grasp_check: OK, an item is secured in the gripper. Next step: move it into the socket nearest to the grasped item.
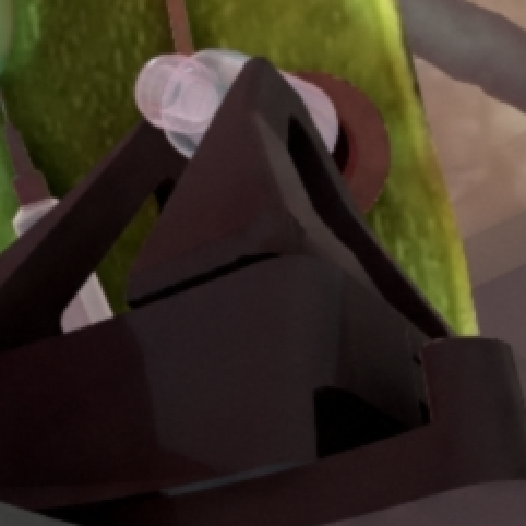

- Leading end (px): [295, 132]
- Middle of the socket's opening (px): [305, 154]
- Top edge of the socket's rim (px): [305, 103]
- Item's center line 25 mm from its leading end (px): [239, 114]
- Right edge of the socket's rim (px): [357, 153]
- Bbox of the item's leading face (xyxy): [252, 84, 340, 180]
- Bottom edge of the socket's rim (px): [305, 205]

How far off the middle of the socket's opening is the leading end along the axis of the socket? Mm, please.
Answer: Can't tell exactly when looking along the axis: probably 0 to 12 mm. A look from the side would help.
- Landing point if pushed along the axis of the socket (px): [295, 131]

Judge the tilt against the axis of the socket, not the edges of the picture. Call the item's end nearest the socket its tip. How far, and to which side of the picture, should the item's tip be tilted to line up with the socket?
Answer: 27° to the left

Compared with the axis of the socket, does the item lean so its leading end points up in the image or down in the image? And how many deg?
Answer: 9° down

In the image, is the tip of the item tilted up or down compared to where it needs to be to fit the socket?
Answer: down

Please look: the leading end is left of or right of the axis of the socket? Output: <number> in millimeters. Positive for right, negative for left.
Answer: -2.5

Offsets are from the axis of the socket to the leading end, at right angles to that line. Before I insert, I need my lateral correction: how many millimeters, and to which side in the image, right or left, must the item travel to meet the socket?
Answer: 2.5 mm, right

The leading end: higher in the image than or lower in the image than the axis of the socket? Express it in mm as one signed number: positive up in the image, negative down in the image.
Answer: +5.6
